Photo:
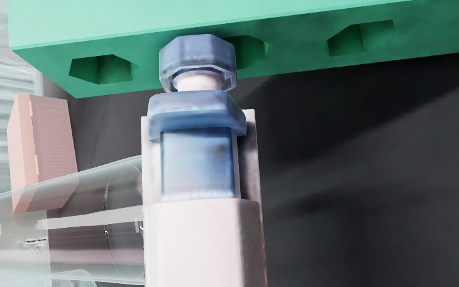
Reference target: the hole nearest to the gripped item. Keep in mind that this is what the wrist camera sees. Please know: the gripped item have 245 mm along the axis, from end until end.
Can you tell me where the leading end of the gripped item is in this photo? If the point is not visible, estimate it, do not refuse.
(197, 54)
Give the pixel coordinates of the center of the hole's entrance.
(230, 55)
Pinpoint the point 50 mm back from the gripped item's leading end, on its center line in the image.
(207, 273)
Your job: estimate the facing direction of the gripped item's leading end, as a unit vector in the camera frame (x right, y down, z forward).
[-0.05, -0.98, 0.21]
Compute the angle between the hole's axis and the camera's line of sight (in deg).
65°
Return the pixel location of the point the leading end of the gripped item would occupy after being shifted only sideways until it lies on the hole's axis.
(230, 60)
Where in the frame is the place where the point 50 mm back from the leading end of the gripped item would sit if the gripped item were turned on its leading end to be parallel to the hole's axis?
(221, 270)
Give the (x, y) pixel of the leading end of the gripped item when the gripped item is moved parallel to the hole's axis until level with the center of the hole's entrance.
(197, 48)
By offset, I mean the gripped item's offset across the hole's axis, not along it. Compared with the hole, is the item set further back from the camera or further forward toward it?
Further forward
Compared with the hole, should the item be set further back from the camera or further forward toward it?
Further back
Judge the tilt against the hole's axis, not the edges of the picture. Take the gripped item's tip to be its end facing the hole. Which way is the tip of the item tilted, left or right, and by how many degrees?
Right, 3 degrees
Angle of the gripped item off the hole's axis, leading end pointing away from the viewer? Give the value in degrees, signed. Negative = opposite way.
4
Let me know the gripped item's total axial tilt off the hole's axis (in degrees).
5°
